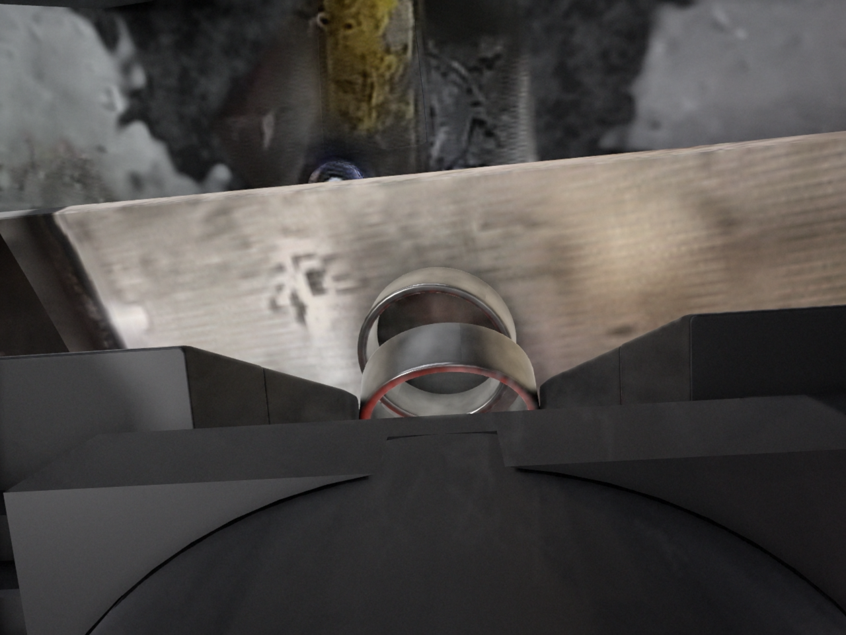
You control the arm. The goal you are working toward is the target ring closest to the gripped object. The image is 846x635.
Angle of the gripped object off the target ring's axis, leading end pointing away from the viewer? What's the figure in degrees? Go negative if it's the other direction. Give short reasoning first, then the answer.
Leading end at (447, 383)
10 mm back along its center line: (449, 419)
If it were straight, that would be at (442, 406)
The difference has a component of 11.9 px away from the viewer
At about 4.09 px/mm, that's 11.9 / 4.09 = 2.9 mm
Its tail end leans asin(2.9 / 10) = 17° that way, so its leading end points toward the viewer
Final answer: -17
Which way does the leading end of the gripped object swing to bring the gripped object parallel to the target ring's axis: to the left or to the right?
Right
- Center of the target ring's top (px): (434, 358)
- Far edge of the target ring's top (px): (417, 423)
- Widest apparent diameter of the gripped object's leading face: 172 px
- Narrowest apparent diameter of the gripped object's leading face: 115 px
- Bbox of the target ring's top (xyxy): [357, 283, 514, 426]
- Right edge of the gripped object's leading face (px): (530, 392)
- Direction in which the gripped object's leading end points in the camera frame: [-0.01, -0.68, 0.73]
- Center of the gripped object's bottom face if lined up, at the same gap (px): (427, 381)
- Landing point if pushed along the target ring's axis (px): (453, 360)
